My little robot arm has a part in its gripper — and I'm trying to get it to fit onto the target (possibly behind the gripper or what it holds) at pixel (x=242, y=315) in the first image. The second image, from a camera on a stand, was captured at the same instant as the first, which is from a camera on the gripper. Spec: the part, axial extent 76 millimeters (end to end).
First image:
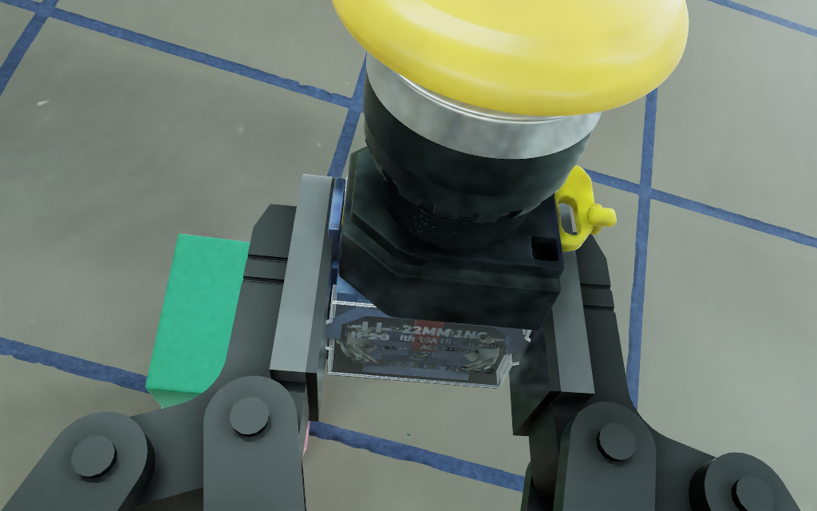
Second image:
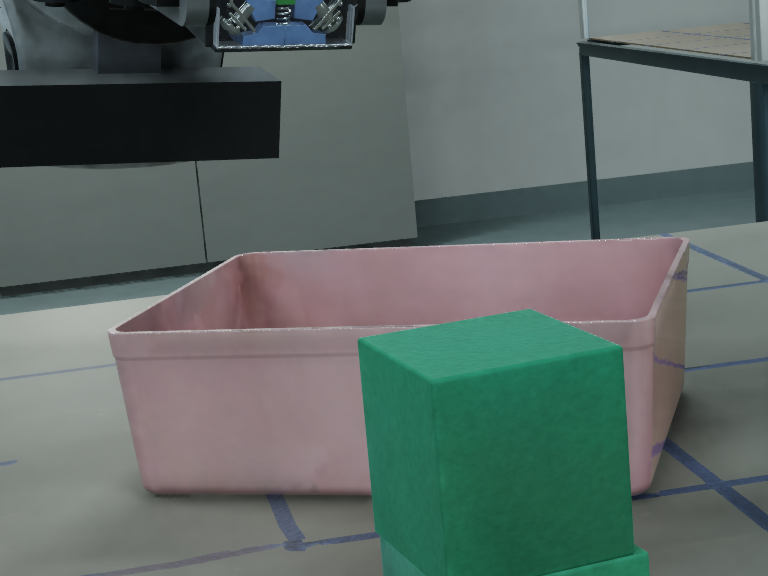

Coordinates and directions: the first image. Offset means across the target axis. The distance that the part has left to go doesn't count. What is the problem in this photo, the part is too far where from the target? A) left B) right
B
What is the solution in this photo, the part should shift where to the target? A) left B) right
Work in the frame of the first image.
A
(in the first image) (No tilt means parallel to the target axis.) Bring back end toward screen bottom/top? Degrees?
Toward screen bottom, 13°
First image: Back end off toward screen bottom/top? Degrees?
Toward screen top, 13°
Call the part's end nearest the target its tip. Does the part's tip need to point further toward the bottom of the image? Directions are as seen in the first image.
No
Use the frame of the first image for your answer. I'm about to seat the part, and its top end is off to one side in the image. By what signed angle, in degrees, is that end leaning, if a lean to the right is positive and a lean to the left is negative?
-4°
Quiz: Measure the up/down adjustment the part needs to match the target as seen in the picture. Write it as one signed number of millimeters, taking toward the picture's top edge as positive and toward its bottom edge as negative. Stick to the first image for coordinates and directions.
+23 mm
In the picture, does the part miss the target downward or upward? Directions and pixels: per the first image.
It misses downward in the picture.
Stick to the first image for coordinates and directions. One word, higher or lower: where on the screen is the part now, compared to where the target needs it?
lower
